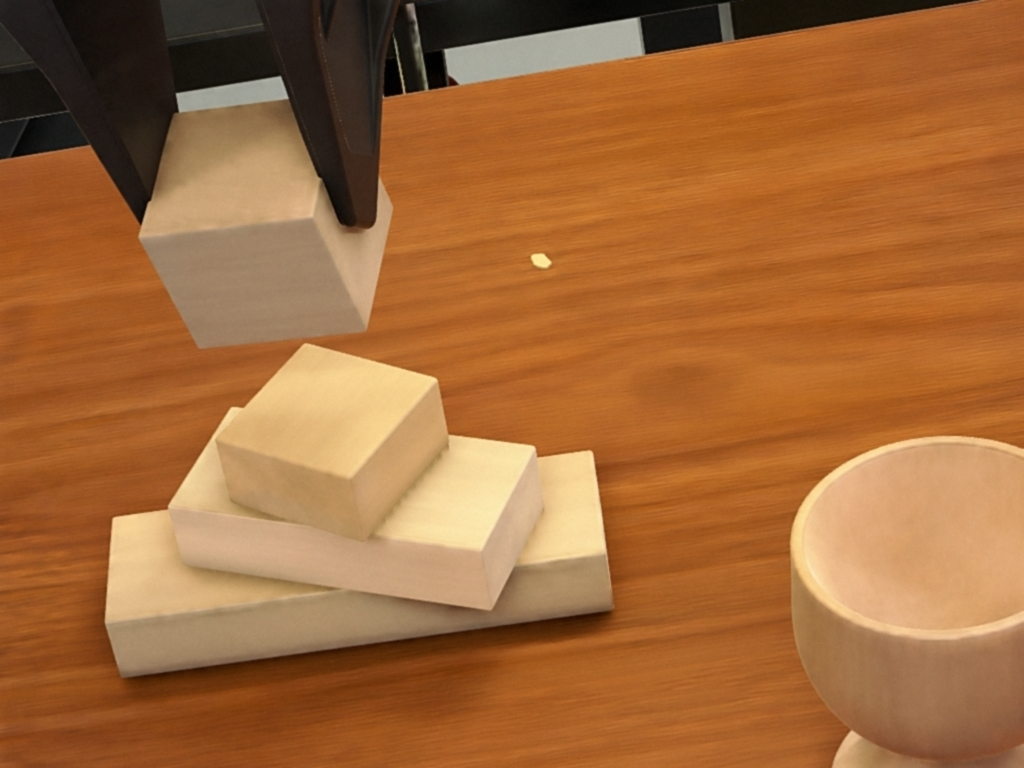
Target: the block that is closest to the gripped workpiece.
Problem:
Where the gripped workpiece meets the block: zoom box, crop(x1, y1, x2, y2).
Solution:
crop(50, 0, 660, 610)
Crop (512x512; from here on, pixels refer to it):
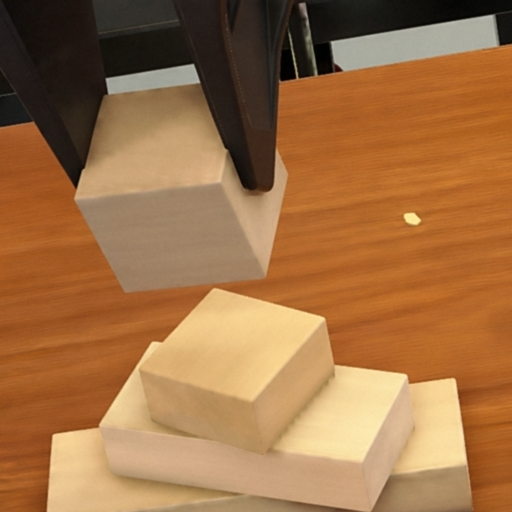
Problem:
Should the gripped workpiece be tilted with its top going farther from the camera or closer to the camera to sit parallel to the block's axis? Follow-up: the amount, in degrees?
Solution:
Farther, 7°
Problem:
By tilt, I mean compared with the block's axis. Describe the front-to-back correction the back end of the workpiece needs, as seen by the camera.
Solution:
Leaning away from the camera
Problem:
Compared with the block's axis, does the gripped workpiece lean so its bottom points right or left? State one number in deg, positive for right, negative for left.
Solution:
+10
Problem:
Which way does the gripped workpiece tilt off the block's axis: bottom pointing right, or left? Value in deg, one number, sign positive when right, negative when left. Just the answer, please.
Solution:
+10
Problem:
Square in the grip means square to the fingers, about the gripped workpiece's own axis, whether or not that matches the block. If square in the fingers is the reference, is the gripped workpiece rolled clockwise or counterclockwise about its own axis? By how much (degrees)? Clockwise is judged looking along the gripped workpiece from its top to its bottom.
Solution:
Clockwise, 2°
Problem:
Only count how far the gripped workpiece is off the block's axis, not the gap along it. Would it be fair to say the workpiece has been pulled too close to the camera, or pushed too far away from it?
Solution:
pulled
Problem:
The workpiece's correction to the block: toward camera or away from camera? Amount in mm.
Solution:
Away from camera, 0.6 mm.
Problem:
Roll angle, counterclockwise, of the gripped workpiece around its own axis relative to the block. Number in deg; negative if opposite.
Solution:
+21
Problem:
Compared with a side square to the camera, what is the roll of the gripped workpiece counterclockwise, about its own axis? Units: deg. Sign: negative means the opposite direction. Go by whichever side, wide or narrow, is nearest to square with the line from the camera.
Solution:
-29
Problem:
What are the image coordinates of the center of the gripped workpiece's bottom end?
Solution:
(207, 233)
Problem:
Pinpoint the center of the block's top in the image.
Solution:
(231, 341)
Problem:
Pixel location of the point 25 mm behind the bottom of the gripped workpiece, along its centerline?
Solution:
(165, 147)
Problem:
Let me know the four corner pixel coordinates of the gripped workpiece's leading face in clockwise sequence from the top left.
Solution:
(151, 189), (289, 174), (267, 280), (124, 294)
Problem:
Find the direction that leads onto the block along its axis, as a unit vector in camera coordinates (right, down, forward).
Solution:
[0.13, 0.78, 0.62]
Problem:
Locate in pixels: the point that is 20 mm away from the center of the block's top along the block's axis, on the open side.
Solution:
(214, 265)
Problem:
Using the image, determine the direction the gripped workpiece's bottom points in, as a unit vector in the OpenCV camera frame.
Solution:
[0.28, 0.64, 0.71]
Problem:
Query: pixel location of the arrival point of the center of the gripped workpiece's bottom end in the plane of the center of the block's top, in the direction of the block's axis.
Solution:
(231, 343)
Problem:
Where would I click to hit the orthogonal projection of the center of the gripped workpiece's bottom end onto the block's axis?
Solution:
(207, 232)
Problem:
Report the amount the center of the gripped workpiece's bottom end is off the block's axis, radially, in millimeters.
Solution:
0.6 mm
